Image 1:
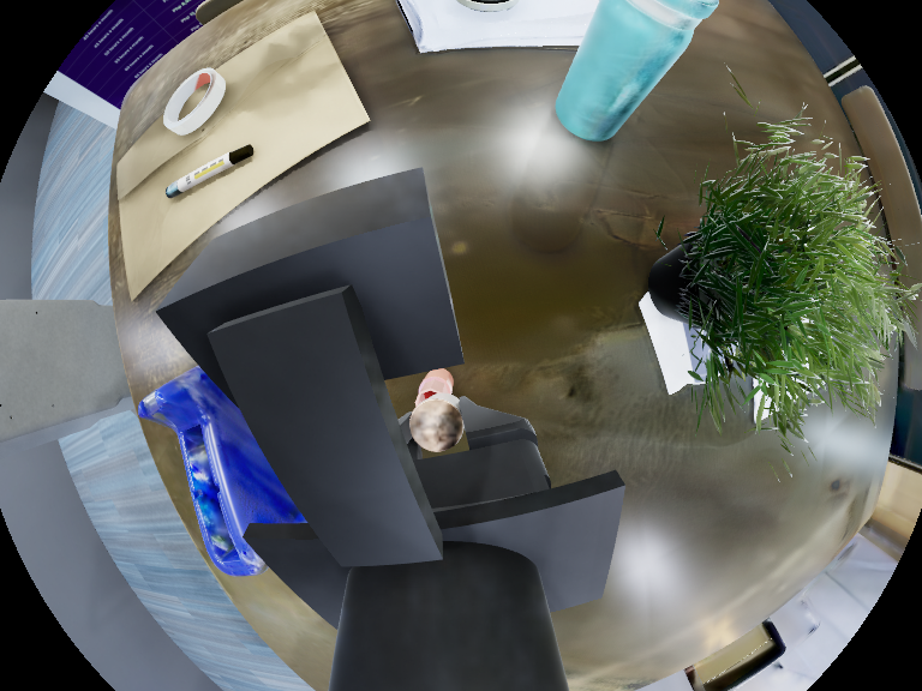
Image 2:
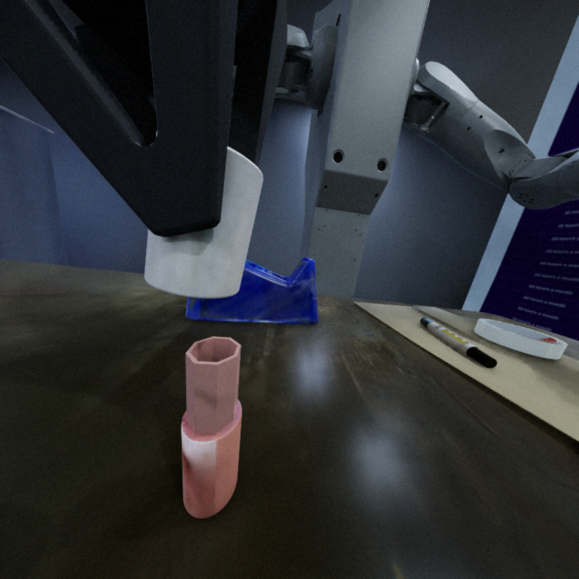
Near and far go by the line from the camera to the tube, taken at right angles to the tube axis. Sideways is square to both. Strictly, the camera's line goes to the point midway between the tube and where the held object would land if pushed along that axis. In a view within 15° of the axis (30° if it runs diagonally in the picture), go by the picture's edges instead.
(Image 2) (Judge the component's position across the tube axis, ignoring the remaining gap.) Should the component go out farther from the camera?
Yes
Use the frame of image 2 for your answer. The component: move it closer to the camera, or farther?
Farther
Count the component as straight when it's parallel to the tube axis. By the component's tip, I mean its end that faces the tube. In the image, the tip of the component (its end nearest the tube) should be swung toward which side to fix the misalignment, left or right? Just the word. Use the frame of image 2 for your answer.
right
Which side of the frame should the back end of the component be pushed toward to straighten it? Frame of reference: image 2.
Left
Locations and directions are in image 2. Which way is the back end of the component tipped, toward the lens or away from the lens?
Toward the lens
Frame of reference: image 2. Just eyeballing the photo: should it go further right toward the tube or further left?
It should go further right.
